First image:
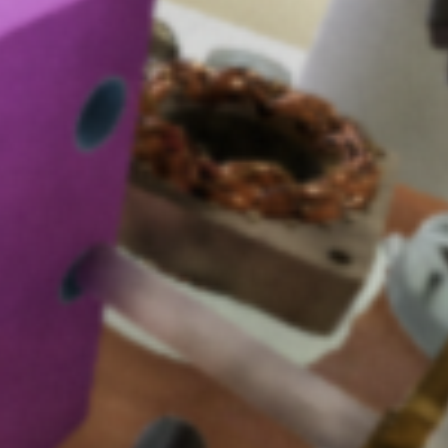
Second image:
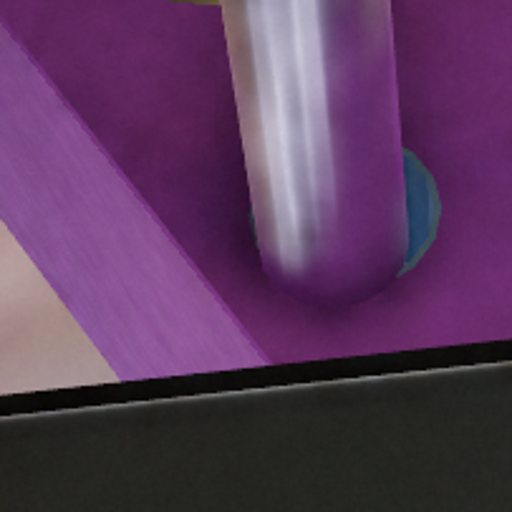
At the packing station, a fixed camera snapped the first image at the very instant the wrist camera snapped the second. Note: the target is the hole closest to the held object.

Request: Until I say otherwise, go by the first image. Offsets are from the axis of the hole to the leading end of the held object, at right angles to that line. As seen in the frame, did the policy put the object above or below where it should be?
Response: Above
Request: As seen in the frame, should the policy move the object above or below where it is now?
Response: Below
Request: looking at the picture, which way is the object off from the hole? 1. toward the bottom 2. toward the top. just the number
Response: 2
